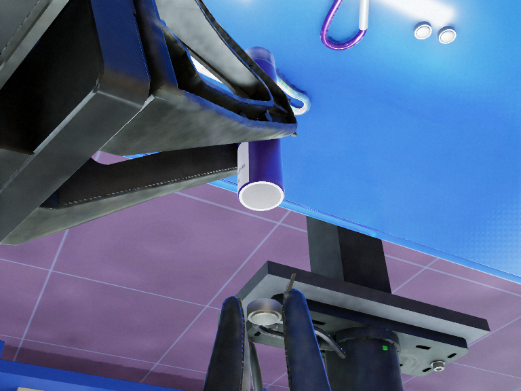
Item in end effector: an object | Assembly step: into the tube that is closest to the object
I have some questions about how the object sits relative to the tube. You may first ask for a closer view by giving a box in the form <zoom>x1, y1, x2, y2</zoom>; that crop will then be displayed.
<zoom>140, 130, 380, 370</zoom>
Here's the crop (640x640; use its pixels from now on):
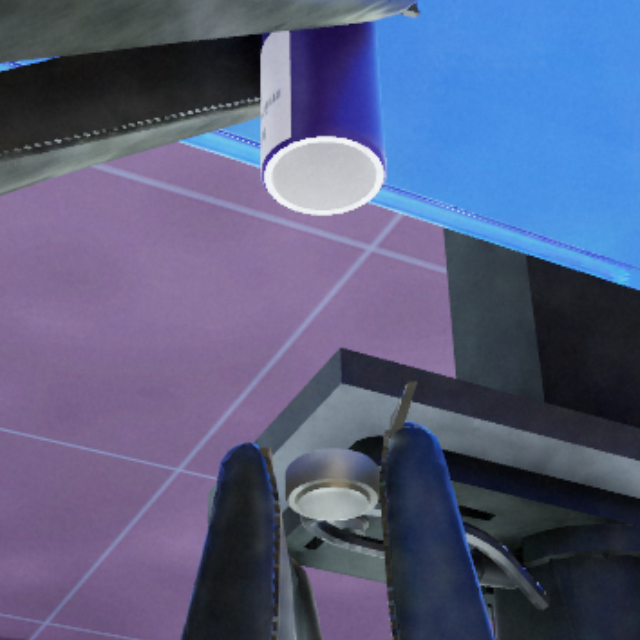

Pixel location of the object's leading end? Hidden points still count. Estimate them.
[332, 470]

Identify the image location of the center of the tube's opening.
[324, 176]

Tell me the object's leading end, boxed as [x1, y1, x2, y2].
[285, 447, 379, 492]

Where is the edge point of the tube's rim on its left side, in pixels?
[271, 177]

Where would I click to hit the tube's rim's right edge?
[377, 175]

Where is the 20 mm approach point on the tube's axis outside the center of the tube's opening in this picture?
[327, 340]

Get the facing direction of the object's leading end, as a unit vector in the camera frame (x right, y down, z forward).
[-0.02, -0.77, 0.64]

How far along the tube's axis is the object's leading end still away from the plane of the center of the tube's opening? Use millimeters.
29.9 mm

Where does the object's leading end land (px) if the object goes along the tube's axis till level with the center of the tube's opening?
[327, 216]

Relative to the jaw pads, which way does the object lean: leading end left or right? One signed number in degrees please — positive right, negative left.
0

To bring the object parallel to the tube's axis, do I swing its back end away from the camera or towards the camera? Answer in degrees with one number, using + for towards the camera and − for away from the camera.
1

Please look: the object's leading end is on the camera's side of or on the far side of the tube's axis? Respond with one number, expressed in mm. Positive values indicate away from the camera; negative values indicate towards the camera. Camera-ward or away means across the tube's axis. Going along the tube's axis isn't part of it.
6.6
